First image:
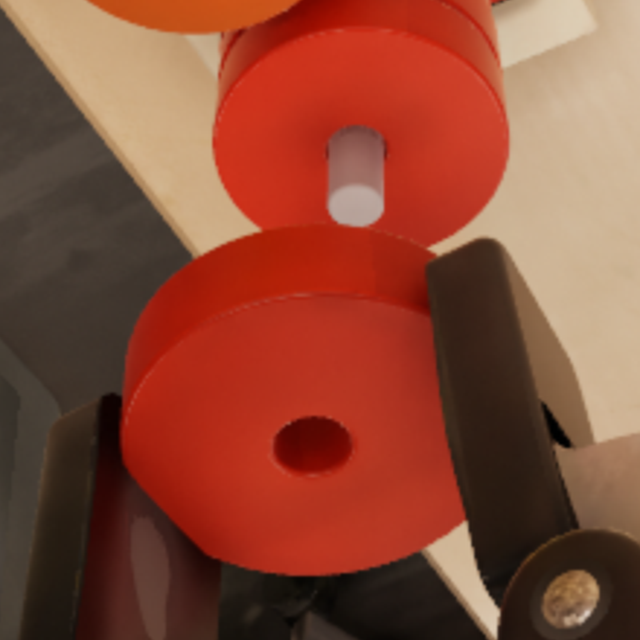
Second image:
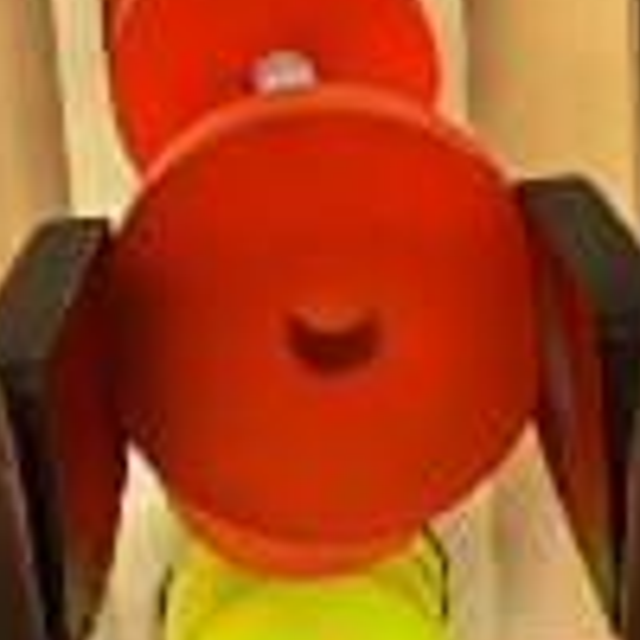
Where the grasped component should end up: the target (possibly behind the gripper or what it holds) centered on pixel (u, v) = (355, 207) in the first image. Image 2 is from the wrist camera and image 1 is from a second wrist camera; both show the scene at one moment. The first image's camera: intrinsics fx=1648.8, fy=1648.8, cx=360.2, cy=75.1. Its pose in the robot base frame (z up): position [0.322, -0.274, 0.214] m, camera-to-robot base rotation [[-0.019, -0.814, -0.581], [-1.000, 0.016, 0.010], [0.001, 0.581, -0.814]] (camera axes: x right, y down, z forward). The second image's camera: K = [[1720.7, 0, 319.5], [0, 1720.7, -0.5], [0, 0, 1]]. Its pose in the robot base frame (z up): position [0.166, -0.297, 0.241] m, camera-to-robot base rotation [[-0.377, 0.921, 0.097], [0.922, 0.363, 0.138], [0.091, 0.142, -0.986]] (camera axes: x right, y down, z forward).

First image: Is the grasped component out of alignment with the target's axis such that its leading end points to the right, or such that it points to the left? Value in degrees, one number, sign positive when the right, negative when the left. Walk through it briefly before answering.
Leading end at (314, 368)
10 mm back along its center line: (318, 442)
If it were straight, that would be at (312, 446)
The difference has a component of 6.7 px to the right
At about 10.68 px/mm, that's 6.7 / 10.68 = 0.6 mm
Its tail end leans asin(0.6 / 10) = 3° that way, so its leading end points to the left
Final answer: -3

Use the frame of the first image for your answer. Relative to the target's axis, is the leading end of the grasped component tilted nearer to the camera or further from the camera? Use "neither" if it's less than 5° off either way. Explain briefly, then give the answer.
Leading end at (314, 368)
10 mm back along its center line: (318, 442)
If it were straight, that would be at (312, 446)
The difference has a component of 3.5 px nearer to the camera
At about 7.3 px/mm, that's 3.5 / 7.3 = 0.5 mm
Its tail end leans asin(0.5 / 10) = 3° that way, so its leading end points further from the camera
Final answer: neither

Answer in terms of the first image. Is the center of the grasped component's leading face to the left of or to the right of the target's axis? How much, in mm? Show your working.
Leading end at (314, 368), target at (355, 207)
Gap along the axis ≈ 35.0 mm
Pushed straight on, it lands at (321, 149)
Its miss has a component of 35.2 px to the left
Scale that way ≈ 8.51 px/mm
Offset = 35.2 / 8.51 = 4.1 mm
Final answer: 4.1 mm left

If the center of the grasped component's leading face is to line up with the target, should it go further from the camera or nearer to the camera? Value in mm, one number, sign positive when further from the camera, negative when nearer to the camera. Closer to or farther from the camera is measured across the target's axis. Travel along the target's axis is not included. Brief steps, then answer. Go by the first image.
The first image: leading end at (314, 368), target at (355, 207)
The second image: leading end at (323, 290), target at (290, 100)
Let g be the gap along the axis, d the offset away from the first image's camera, and s the offset to the right in the first image
s ≈ -4.1 mm
In the first image it looks 15.9 mm out along the axis: 0.64 g + 0.76 d + 0.01 s = 15.9
In the second image it looks 16.3 mm out along the axis: 0.21 g - 0.7 d - 0.68 s = 16.3
Solving: g = 35.3 mm, d = -8.7 mm
Final answer: +8.7
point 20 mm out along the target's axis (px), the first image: (355, 325)
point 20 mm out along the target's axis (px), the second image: (306, 143)
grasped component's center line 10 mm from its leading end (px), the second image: (325, 331)
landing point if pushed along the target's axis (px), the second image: (292, 189)
